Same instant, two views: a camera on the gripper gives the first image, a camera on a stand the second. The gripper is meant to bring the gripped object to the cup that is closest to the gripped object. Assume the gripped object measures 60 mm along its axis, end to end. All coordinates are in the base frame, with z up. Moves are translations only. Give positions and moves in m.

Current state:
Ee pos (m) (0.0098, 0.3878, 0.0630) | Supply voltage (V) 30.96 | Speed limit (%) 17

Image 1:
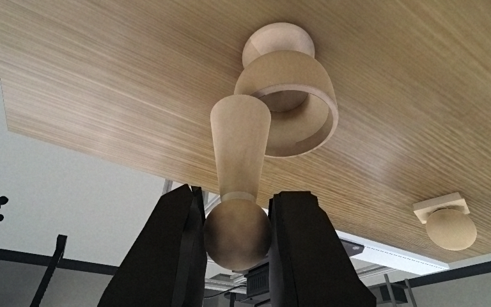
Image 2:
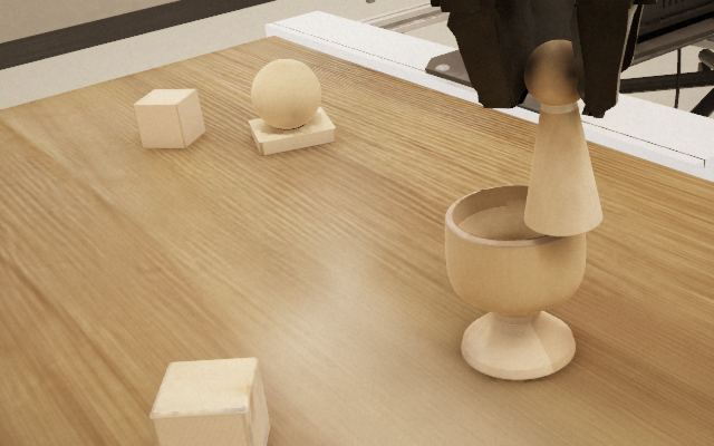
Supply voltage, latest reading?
30.96 V
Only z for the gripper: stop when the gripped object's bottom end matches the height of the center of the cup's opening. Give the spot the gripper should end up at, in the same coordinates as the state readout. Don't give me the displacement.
(0.0098, 0.3878, 0.0578)
